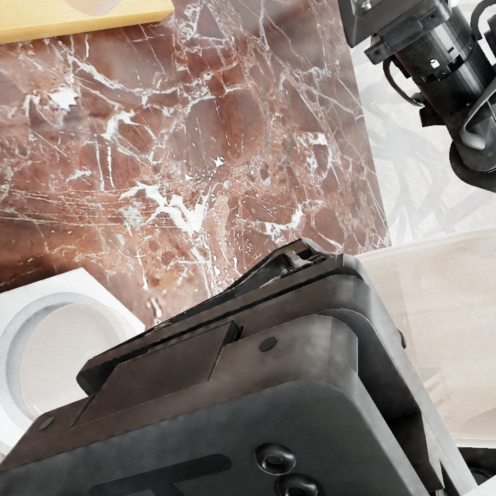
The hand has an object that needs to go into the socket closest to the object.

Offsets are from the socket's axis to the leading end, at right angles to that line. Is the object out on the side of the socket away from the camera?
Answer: No

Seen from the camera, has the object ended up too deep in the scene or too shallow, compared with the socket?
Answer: Too shallow

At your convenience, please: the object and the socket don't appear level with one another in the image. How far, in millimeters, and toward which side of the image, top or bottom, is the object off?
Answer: Toward the bottom, 3.7 mm

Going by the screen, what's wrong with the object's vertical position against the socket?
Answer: It's low
